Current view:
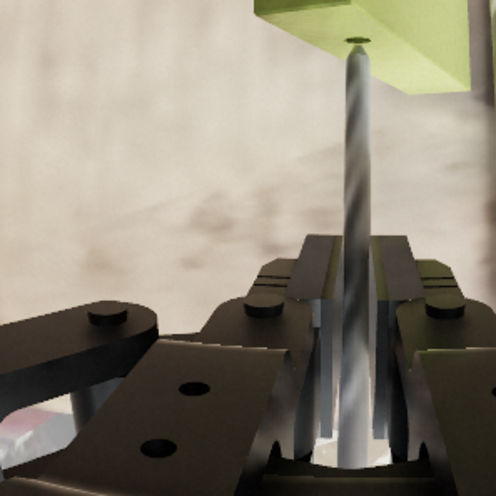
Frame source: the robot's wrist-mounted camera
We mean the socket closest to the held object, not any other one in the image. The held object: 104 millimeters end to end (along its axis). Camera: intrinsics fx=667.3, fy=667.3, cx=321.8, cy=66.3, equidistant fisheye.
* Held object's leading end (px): (358, 46)
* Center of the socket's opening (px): (357, 40)
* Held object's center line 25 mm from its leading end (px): (357, 157)
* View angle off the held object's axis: 62 degrees
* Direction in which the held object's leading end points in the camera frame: [0.03, -0.90, 0.44]
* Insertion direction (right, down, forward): [0.02, -0.98, 0.21]
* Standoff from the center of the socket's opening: 1.3 mm
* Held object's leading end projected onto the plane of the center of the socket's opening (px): (358, 40)
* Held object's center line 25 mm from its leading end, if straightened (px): (357, 163)

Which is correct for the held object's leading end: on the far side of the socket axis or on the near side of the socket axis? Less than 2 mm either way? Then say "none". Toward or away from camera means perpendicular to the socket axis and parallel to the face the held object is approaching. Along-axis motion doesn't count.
none

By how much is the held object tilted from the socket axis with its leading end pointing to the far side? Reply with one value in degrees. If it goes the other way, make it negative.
15

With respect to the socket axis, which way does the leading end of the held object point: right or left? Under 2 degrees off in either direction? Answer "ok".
ok

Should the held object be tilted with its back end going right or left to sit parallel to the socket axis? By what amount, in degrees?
0 degrees
